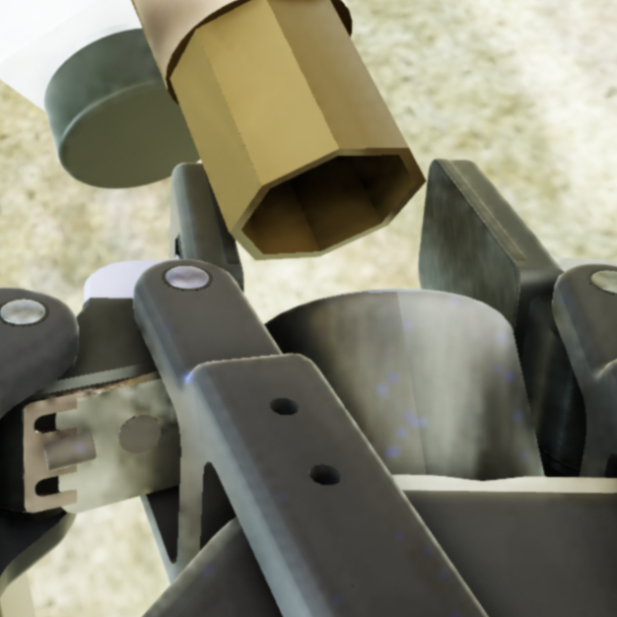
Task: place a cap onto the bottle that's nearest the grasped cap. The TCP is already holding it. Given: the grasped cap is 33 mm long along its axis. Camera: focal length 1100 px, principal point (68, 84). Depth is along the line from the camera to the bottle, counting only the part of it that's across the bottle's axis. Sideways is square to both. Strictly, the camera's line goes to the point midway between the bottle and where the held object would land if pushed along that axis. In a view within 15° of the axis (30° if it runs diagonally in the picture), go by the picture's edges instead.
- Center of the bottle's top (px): (328, 206)
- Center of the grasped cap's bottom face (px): (376, 335)
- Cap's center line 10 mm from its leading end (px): (388, 417)
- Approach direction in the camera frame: [-0.24, -0.76, 0.61]
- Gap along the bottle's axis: 14.7 mm
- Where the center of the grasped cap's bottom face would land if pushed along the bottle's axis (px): (330, 233)
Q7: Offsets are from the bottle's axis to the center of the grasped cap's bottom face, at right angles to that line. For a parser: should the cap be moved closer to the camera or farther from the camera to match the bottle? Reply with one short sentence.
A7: It should be moved closer to the camera.
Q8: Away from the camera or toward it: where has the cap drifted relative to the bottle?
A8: Away from it
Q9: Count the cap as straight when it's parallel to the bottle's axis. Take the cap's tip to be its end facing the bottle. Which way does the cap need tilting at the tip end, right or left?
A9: Left
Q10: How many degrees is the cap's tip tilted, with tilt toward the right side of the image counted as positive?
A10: 15°
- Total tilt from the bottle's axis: 15°
